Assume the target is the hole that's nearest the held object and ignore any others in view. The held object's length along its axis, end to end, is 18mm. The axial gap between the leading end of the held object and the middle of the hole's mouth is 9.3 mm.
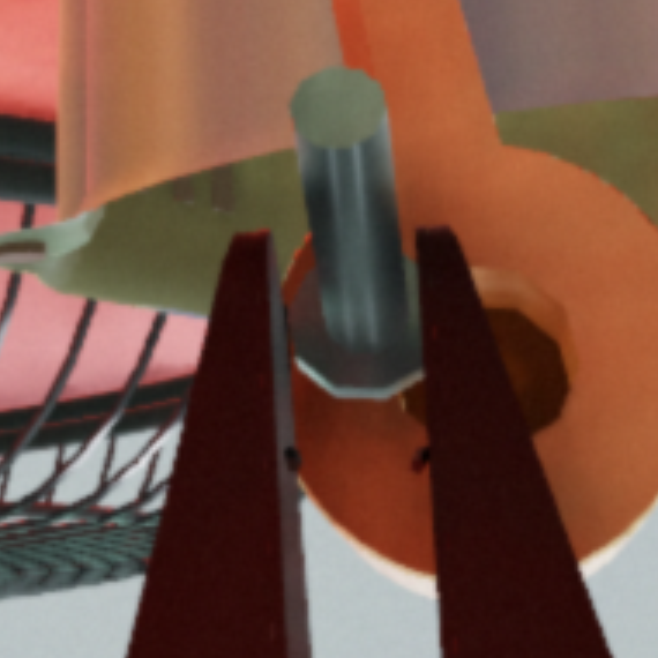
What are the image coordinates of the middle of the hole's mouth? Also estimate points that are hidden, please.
(484, 358)

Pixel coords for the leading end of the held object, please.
(370, 344)

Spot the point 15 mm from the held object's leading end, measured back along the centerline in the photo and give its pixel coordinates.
(342, 149)

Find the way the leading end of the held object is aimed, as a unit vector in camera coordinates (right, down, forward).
[0.04, 0.60, 0.80]

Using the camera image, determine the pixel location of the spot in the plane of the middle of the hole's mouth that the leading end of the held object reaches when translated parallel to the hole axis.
(381, 375)

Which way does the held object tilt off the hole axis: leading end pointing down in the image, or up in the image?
down

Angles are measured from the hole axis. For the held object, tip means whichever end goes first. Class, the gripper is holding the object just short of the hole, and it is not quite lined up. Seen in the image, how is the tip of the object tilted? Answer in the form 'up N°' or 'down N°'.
down 18.3°

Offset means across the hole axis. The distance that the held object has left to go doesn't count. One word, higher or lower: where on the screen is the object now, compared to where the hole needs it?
lower

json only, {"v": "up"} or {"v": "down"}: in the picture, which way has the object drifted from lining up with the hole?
{"v": "down"}

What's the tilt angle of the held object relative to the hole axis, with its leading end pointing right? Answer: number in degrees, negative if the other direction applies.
1.1
